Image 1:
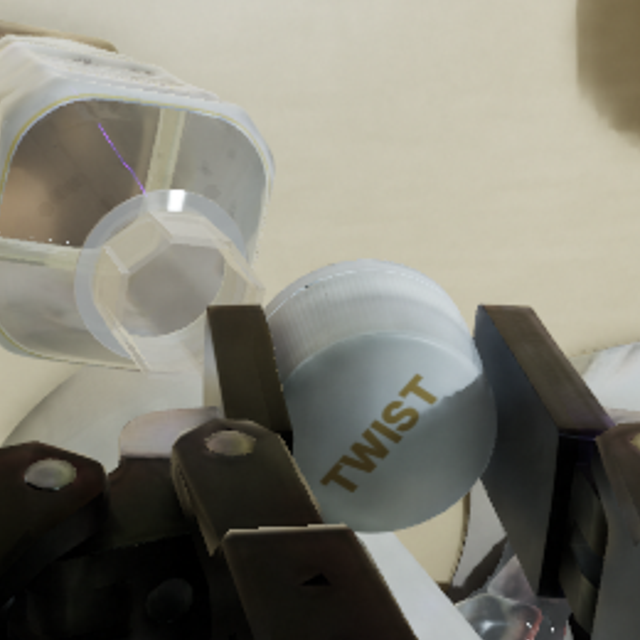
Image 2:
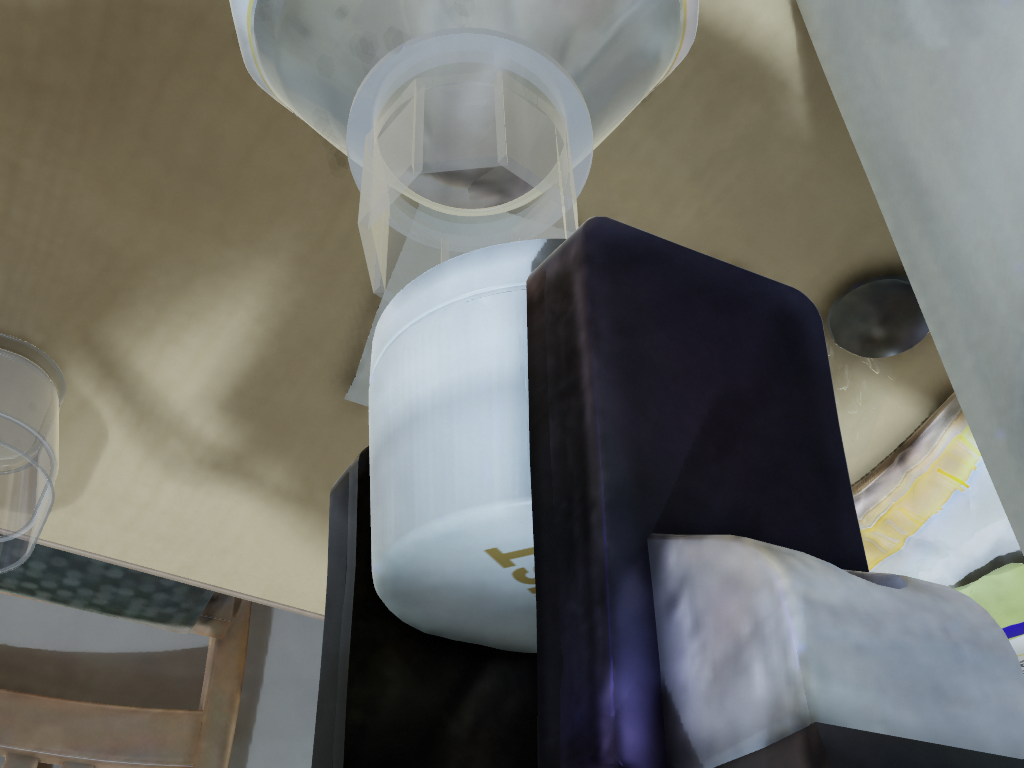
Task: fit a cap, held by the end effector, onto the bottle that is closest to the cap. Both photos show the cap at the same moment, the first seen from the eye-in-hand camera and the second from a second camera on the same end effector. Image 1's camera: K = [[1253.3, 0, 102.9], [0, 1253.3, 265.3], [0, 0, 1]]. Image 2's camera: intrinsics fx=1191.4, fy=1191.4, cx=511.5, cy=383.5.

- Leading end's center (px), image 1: (353, 362)
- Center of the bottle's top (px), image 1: (189, 310)
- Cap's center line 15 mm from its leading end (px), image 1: (372, 411)
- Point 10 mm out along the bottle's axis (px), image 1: (204, 329)
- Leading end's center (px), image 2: (548, 357)
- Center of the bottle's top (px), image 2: (473, 249)
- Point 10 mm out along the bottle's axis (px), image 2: (474, 306)
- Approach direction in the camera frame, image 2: [-0.04, -0.70, 0.71]
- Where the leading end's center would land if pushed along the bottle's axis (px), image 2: (529, 142)
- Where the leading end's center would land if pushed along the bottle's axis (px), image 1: (280, 295)
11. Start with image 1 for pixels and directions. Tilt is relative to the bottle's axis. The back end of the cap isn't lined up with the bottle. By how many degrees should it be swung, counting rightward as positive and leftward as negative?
+11°
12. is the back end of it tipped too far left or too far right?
left
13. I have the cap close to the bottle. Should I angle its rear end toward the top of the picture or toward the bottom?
Top
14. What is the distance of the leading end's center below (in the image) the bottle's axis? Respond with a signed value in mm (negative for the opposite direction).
-2
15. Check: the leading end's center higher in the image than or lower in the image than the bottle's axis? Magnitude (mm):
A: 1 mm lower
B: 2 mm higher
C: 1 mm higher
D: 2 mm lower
B
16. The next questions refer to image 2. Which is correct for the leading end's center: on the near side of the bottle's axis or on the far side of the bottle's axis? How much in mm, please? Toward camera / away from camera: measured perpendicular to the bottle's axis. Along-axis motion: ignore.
14 mm to the near side
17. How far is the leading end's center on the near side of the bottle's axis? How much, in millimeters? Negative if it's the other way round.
14
